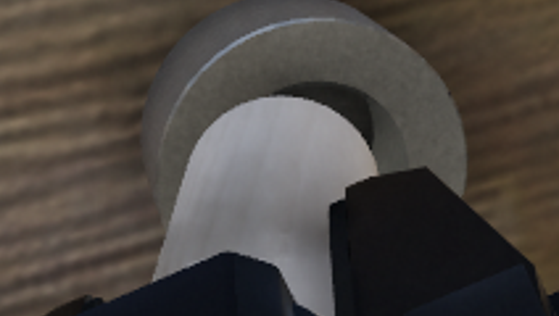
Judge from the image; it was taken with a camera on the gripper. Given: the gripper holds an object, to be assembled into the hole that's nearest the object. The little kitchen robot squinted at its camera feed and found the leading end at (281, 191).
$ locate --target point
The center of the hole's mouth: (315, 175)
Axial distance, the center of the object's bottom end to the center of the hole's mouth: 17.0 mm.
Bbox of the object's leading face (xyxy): [184, 96, 379, 284]
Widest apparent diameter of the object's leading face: 196 px
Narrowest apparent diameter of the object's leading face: 187 px
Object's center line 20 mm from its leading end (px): (279, 230)
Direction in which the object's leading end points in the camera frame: [0.01, -0.23, 0.97]
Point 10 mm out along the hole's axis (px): (327, 191)
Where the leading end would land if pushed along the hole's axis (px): (263, 163)

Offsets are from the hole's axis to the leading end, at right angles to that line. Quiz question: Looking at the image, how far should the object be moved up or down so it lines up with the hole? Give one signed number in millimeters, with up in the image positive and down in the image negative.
-2.4 mm

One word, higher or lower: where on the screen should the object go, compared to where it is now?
lower

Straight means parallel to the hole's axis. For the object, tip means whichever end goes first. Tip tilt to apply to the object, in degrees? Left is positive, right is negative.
+11°

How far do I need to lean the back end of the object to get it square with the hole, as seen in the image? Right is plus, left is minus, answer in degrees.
11°

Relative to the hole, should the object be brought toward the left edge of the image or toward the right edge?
It should be brought toward the right edge.

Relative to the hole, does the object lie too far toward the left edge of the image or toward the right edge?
It lies too far toward the left edge.
